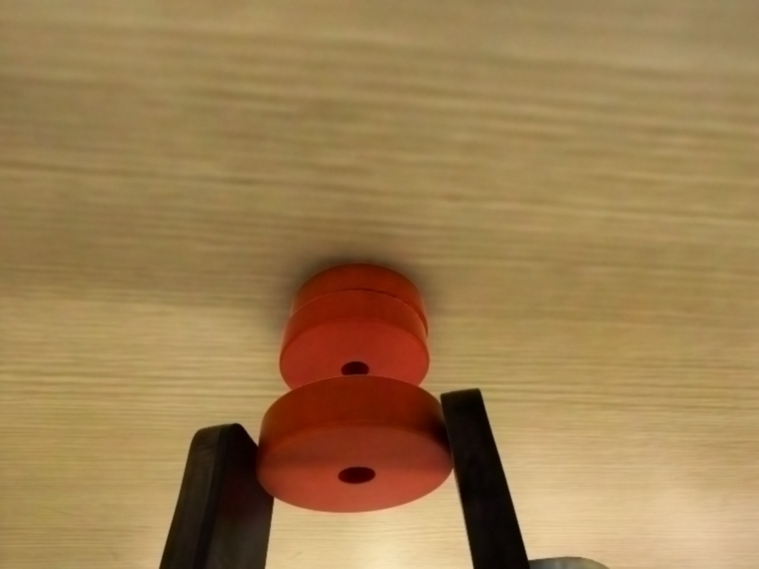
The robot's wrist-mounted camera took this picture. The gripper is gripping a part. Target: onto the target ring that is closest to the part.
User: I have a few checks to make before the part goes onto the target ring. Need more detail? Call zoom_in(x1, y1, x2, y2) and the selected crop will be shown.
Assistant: zoom_in(130, 180, 490, 540)
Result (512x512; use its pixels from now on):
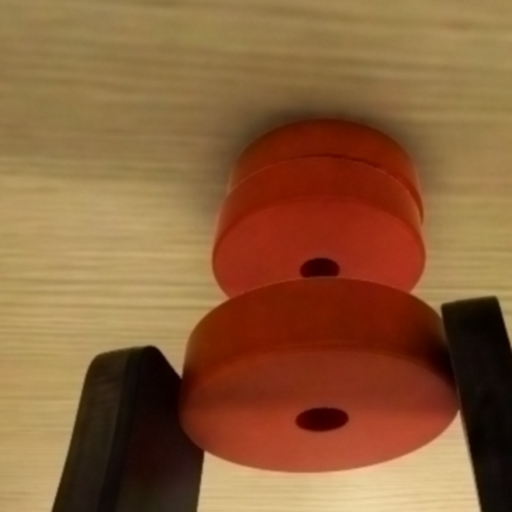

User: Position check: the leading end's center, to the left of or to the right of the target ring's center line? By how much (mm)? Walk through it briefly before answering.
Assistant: Leading end at (319, 351), target ring at (320, 270)
Gap along the axis ≈ 20.6 mm
Pushed straight on, it lands at (317, 236)
Its miss has a component of 1.8 px left
Scale that way ≈ 6.03 px/mm
Offset = 1.8 / 6.03 = 0.3 mm
Final answer: Left, 0.3 mm

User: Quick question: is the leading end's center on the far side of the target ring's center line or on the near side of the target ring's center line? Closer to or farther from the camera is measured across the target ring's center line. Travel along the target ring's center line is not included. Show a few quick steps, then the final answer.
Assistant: Leading end at (319, 351), target ring at (320, 270)
Gap along the axis ≈ 20.6 mm
Pushed straight on, it lands at (317, 236)
Its miss has a component of 34.7 px to the near side
Scale that way ≈ 3.73 px/mm
Offset = 34.7 / 3.73 = 9.3 mm
Final answer: Near side

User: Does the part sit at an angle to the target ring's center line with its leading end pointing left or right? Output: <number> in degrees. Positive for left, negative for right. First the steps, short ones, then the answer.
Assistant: Leading end at (319, 351)
10 mm back along its center line: (321, 421)
If it were straight, that would be at (320, 421)
The difference has a component of 0.9 px right
At about 7.83 px/mm, that's 0.9 / 7.83 = 0.1 mm
Its rear end leans asin(0.1 / 10) = 1° that way, so its leading end points left
Final answer: 1

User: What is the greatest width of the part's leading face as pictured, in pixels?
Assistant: 264 px

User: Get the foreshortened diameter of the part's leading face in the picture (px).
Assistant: 136 px

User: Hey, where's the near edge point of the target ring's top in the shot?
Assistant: (318, 197)

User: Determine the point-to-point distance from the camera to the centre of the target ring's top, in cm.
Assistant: 11.6 cm

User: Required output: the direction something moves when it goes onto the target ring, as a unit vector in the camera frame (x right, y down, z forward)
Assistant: [-0.05, -0.68, 0.73]
